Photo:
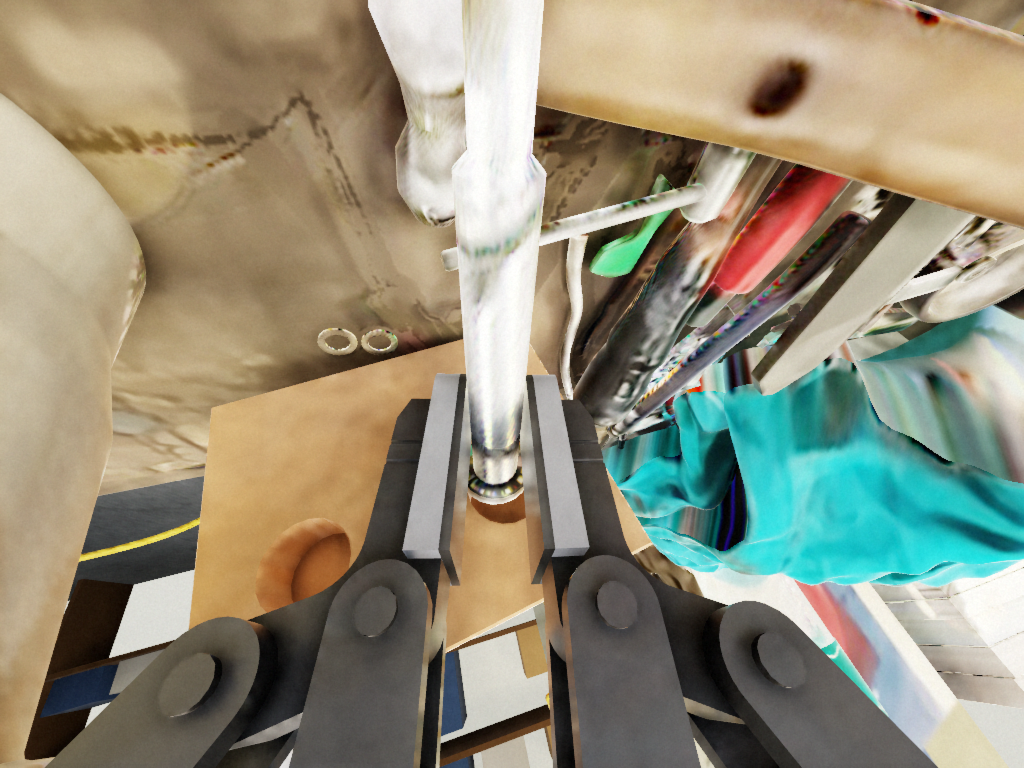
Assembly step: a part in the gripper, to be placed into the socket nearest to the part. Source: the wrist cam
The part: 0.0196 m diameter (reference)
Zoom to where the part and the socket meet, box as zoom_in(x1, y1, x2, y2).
zoom_in(300, 270, 630, 600)
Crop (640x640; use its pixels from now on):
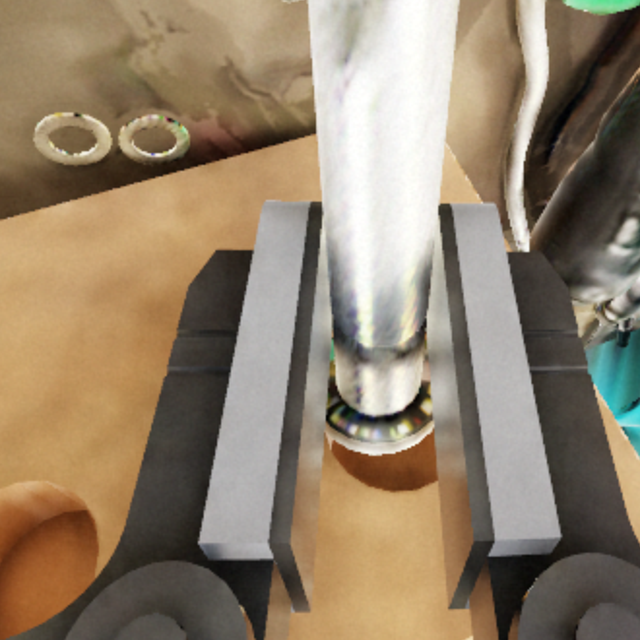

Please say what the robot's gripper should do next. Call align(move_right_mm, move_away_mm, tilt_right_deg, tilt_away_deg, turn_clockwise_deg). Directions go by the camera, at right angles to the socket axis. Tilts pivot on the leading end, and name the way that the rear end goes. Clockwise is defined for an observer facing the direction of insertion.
align(3.1, 0.6, 0, -8, 0)

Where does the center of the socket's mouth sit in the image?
(397, 413)

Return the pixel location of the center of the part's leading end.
(378, 393)

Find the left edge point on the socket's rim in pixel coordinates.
(322, 412)

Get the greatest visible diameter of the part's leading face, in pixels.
131

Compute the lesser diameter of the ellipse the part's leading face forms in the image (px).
119

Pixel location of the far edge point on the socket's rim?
(399, 345)

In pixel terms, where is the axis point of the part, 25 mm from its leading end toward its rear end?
(379, 287)

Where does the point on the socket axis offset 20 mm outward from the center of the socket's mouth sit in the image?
(401, 362)

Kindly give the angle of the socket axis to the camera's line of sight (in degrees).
20

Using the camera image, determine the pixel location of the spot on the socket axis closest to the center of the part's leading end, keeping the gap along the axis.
(399, 390)

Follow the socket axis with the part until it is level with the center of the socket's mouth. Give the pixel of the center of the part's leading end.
(378, 416)
